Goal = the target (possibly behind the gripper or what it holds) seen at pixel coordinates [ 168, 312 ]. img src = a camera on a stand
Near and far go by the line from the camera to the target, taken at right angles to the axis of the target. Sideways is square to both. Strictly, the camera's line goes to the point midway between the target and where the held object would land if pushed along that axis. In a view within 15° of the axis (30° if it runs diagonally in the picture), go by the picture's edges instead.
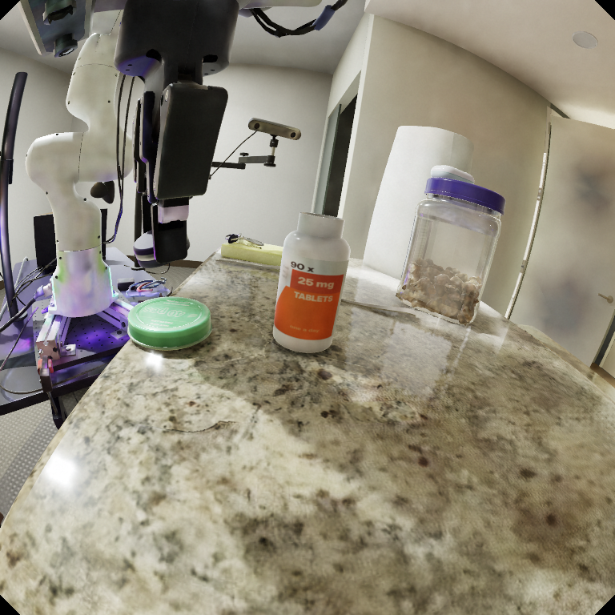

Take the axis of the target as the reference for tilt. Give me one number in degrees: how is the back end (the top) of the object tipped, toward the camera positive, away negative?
+11.0°

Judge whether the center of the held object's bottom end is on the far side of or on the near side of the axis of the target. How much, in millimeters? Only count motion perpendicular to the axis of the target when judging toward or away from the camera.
near side, 11.1 mm

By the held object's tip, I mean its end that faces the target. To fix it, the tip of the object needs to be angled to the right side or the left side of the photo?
It needs to be angled to the left side.
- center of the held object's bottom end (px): x=164, y=253
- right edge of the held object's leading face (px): x=190, y=244
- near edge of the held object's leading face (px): x=165, y=265
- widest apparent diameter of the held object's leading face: 55 px
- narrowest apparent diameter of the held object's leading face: 21 px
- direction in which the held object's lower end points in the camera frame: [0.08, 0.76, 0.64]
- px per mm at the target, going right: 1.2
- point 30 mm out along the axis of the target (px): x=168, y=277
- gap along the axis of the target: 51.6 mm
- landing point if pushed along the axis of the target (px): x=165, y=318
